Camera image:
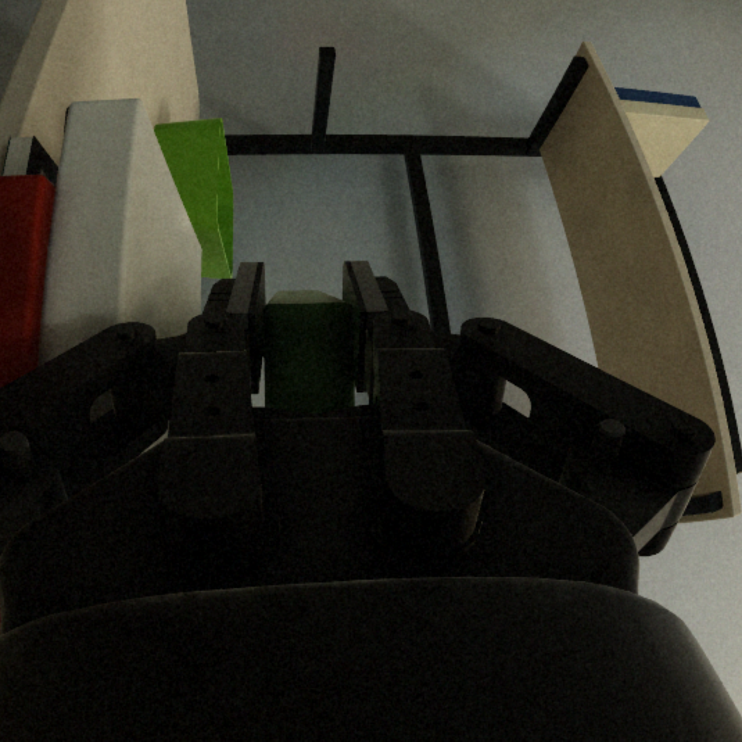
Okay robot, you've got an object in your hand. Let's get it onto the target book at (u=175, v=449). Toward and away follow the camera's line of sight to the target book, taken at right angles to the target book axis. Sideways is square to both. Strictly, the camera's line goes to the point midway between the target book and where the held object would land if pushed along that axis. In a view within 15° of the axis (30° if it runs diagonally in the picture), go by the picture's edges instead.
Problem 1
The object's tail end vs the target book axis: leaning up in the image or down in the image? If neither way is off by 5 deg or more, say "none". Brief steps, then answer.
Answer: Leading end at [276, 513]
10 mm back along its center line: [301, 513]
If it were straight, that would be at [301, 513]
The difference has a component of 0.4 px down in the image
At about 2.37 px/mm, that's 0.4 / 2.37 = 0.2 mm
Its tail end leans asin(0.2 / 10) = 1° that way, so its leading end points up in the image
Answer: none
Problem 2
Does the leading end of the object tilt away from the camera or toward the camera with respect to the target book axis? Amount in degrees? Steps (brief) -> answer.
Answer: If it were straight, the object would be seen about 90° from end-on
It's seen about 88° from end-on
Its tail end leans 90 - 88 = 2° toward the camera, so its leading end points away from the camera
Answer: away, 2 deg
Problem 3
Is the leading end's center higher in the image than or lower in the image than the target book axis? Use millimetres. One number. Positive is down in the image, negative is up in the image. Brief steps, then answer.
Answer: Leading end at [276, 513], target book at [175, 449]
Gap along the axis ≈ 35.7 mm
Pushed straight on, it lands at [187, 513]
Its miss has a component of 63.0 px down in the image
Scale that way ≈ 2.52 px/mm
Offset = 63.0 / 2.52 = 25.0 mm
Answer: 25.0
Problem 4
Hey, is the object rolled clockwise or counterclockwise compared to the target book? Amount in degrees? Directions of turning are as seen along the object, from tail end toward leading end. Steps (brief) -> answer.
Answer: Across its leading end, its midline runs from [271, 295] to [281, 675]
Matched to the target book, that would run from [273, 299] to [281, 701]
So it's rolled about 14° counterclockwise
Answer: counterclockwise, 14 deg
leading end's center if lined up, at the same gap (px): [273, 450]
